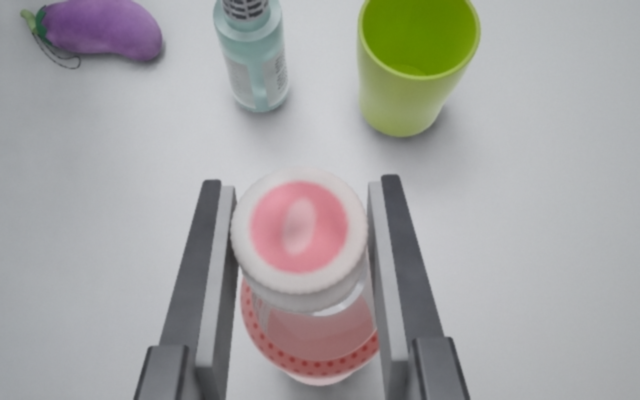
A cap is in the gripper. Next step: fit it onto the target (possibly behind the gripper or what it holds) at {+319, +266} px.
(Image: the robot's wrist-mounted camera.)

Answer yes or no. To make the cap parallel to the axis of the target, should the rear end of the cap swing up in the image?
No
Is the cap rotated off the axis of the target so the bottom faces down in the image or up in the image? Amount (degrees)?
Down, 4°
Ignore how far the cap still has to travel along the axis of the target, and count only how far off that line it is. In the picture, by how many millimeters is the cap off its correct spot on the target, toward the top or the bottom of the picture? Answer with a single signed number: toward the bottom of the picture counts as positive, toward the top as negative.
+5.5 mm
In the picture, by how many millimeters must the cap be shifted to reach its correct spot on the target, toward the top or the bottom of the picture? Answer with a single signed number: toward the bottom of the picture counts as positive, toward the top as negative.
-5.5 mm
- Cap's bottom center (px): (302, 251)
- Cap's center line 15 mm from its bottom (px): (299, 230)
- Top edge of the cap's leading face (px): (303, 194)
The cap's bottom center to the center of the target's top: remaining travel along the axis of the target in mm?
Can't tell exactly when looking along the axis: roughly 29 to 48 mm. A look from the side would help.
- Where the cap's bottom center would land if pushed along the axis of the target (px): (305, 284)
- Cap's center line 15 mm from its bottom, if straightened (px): (301, 235)
